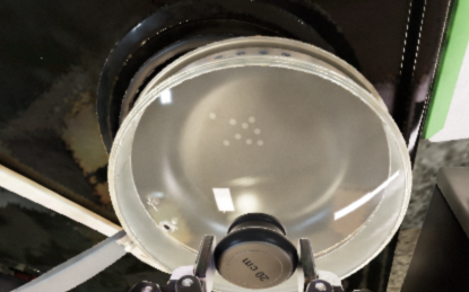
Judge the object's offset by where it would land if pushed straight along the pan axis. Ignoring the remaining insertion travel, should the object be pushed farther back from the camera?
Yes.
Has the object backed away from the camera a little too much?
No
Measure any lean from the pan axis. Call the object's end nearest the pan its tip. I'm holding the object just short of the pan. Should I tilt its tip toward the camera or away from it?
Toward the camera.
